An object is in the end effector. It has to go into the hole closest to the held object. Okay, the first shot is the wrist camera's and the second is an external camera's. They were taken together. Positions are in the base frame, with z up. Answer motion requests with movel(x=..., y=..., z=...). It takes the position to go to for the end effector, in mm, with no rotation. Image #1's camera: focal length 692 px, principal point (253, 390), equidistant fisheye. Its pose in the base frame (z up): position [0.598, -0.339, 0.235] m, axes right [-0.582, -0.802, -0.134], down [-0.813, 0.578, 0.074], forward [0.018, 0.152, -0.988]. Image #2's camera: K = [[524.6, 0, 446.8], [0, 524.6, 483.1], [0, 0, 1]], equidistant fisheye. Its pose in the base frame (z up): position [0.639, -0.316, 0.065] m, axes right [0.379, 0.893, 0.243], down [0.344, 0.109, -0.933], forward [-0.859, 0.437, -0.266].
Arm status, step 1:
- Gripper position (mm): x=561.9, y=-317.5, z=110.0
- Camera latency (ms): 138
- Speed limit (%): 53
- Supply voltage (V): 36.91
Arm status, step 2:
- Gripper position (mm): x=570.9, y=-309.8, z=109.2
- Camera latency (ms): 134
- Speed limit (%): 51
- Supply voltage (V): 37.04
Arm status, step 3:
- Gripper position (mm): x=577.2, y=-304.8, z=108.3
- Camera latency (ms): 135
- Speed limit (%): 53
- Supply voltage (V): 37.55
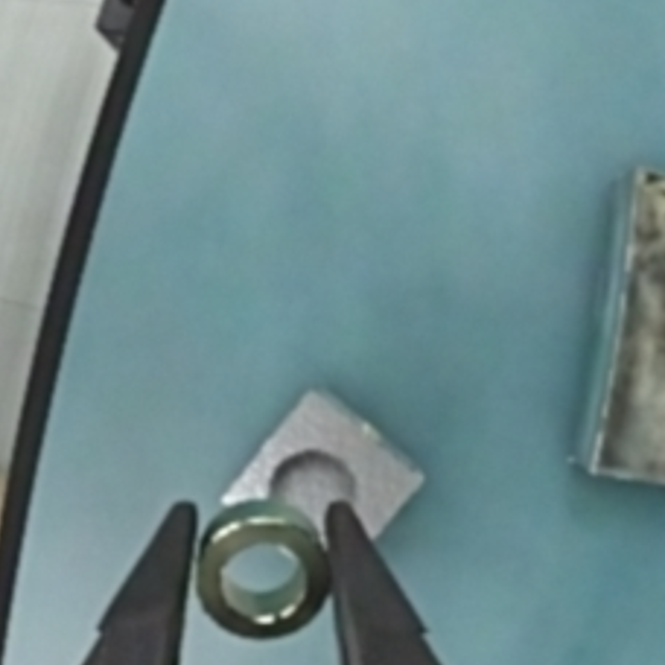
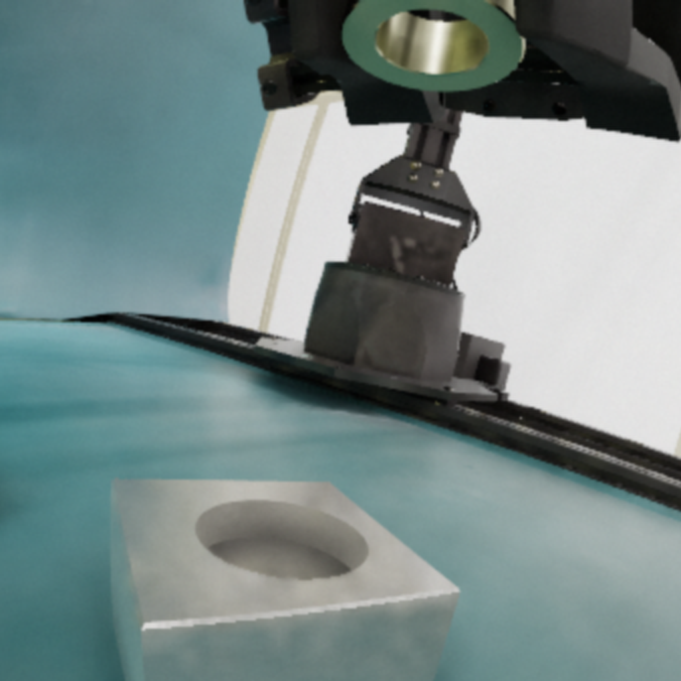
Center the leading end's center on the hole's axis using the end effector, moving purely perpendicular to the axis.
movel(x=570.4, y=-307.6, z=108.3)

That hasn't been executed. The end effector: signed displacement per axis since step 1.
x=15.3, y=12.7, z=-1.7

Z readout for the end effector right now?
108.3

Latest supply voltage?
37.55 V
